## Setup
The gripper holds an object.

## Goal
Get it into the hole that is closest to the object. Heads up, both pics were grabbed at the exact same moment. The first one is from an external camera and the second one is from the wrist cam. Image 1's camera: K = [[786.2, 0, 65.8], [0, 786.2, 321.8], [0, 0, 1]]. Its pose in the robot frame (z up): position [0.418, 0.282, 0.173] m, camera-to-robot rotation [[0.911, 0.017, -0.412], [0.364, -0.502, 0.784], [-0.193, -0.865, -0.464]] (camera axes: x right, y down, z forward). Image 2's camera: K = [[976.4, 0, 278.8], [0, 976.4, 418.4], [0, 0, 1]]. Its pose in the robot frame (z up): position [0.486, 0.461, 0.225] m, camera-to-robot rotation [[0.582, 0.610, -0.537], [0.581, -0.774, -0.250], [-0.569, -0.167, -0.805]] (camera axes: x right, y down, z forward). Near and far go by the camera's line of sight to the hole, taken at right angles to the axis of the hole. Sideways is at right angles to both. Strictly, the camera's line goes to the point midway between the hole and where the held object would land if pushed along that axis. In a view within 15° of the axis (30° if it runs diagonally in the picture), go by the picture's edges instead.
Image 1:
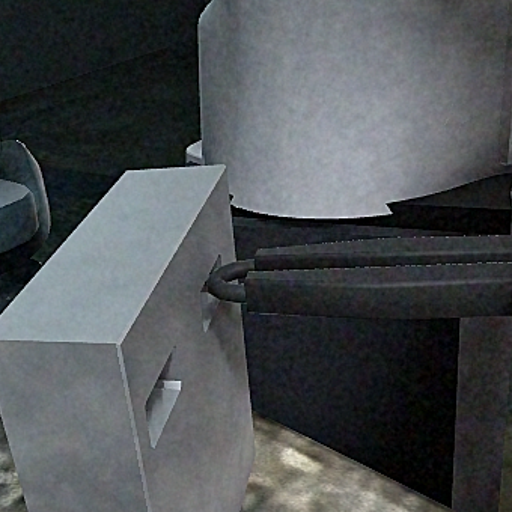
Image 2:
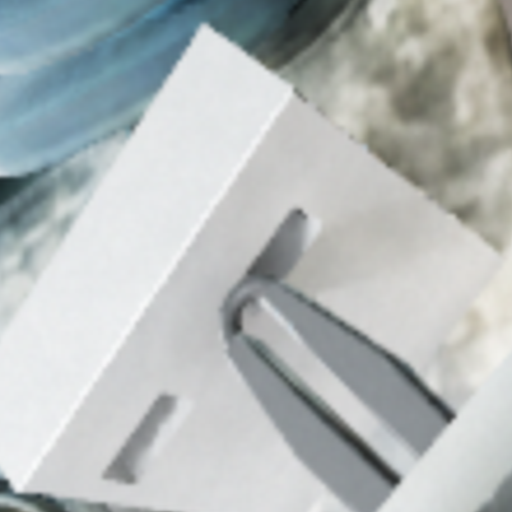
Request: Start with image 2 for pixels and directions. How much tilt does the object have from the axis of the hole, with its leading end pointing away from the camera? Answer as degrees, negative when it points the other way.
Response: 1
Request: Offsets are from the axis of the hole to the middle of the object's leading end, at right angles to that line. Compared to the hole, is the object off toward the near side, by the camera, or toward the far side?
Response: Toward the near side, 5.1 mm.
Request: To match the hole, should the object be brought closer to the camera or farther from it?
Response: Farther
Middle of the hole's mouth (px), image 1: [212, 292]
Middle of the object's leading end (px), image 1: [206, 281]
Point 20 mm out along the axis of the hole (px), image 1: [303, 292]
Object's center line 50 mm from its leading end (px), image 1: [466, 275]
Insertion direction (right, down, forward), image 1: [-0.91, -0.02, 0.41]
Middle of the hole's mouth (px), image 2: [274, 263]
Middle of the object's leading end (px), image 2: [231, 291]
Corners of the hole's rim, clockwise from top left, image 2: [293, 204], [325, 224], [257, 318], [223, 303]
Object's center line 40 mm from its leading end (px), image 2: [372, 431]
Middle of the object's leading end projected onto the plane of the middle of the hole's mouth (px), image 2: [227, 287]
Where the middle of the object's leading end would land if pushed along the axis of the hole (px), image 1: [201, 281]
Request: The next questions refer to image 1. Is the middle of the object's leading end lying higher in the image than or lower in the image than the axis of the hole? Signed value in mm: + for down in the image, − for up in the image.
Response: -2.4
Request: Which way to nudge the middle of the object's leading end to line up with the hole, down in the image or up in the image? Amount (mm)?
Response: Down, 2.4 mm
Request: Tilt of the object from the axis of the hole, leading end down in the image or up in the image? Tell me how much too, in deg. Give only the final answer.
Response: Down, 1 deg
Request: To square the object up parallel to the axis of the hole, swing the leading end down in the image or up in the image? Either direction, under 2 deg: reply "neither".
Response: neither
